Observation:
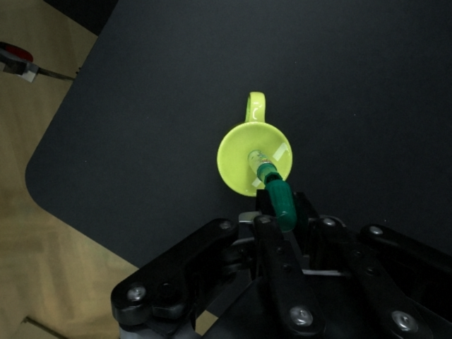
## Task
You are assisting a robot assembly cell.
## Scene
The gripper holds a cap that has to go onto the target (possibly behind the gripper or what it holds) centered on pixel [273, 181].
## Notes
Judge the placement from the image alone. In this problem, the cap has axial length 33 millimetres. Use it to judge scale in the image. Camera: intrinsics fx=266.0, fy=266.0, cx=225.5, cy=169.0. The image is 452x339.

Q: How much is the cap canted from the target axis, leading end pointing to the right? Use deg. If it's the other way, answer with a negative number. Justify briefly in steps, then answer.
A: Leading end at (276, 190)
30 mm back along its center line: (283, 220)
If it were straight, that would be at (286, 204)
The difference has a component of 1.6 px to the left
At about 1.83 px/mm, that's 1.6 / 1.83 = 0.9 mm
Its rear end leans asin(0.9 / 30) = 2° that way, so its leading end points to the right
Answer: +2
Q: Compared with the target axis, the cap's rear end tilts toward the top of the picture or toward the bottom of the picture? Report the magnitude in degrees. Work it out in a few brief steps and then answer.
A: Leading end at (276, 190)
30 mm back along its center line: (283, 220)
If it were straight, that would be at (286, 204)
The difference has a component of 17.3 px toward the bottom of the picture
At about 1.75 px/mm, that's 17.3 / 1.75 = 9.9 mm
Its rear end leans asin(9.9 / 30) = 19° that way, so its leading end points toward the top of the picture
Answer: 19° down
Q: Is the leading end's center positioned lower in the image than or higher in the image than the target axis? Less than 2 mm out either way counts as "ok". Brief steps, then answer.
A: Leading end at (276, 190), target at (273, 181)
Gap along the axis ≈ 6.2 mm
Pushed straight on, it lands at (275, 188)
Its miss has a component of 7.2 px toward the bottom of the picture
Scale that way ≈ 1.45 px/mm
Offset = 7.2 / 1.45 = 5.0 mm
Answer: lower
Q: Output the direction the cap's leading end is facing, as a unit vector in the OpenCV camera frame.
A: [0.04, -0.49, 0.87]
